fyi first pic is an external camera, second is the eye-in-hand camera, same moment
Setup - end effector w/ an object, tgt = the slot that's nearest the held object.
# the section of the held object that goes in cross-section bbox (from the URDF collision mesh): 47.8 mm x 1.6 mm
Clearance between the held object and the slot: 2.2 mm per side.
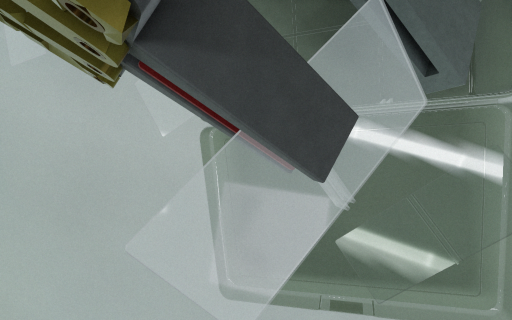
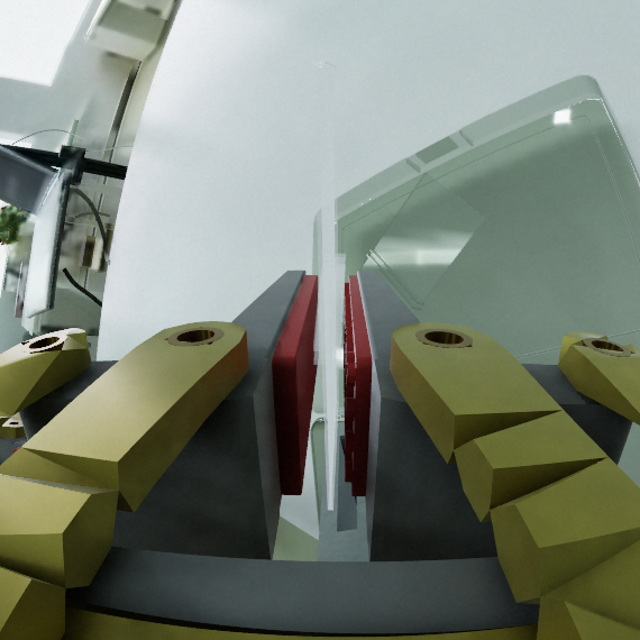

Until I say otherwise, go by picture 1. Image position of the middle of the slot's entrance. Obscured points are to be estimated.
(399, 32)

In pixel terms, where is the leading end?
(404, 52)

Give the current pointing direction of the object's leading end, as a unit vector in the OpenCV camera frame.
[0.66, -0.71, 0.25]

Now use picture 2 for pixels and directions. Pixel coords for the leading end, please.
(333, 451)

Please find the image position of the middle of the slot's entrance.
(347, 475)

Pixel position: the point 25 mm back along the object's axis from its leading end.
(332, 392)

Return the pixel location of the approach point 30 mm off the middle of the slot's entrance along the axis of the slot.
(327, 396)

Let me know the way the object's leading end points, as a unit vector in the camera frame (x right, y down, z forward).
[0.00, 0.73, 0.68]

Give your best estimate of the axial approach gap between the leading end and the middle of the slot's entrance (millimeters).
8.9

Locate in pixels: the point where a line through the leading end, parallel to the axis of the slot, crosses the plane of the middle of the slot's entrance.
(339, 472)

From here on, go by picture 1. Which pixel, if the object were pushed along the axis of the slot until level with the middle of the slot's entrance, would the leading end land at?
(409, 34)

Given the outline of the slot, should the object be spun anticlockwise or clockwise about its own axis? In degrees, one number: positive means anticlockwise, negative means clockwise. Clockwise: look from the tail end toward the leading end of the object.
2.7

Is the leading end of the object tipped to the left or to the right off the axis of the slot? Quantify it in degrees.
18.5 degrees right

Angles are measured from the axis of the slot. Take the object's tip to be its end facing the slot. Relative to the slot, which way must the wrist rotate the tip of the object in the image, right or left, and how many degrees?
Left, 18.5 degrees

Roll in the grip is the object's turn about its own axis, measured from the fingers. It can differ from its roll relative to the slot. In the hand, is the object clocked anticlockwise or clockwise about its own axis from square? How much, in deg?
1.5 degrees clockwise

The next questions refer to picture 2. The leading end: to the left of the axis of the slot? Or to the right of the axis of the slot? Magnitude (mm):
2.2 mm left

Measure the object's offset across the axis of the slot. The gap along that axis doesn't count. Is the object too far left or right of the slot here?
left
